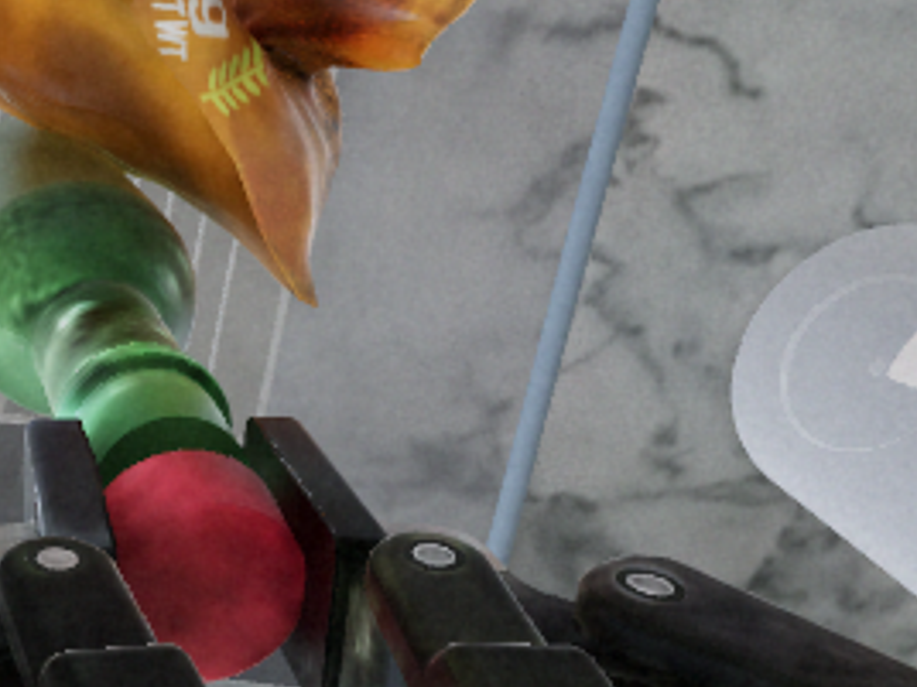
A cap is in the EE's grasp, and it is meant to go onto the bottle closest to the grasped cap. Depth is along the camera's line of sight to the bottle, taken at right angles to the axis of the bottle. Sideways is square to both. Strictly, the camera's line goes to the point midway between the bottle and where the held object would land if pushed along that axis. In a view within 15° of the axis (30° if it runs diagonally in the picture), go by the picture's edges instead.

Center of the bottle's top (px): (172,491)
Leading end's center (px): (180,535)
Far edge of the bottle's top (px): (205,556)
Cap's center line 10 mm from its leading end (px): (199,581)
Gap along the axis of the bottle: 0.010 m
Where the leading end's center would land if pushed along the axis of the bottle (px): (163,500)
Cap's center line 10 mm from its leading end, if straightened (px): (200,575)
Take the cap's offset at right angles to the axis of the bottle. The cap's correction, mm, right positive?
2 mm
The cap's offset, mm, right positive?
-2 mm
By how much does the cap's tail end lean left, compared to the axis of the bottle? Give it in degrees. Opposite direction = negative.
2
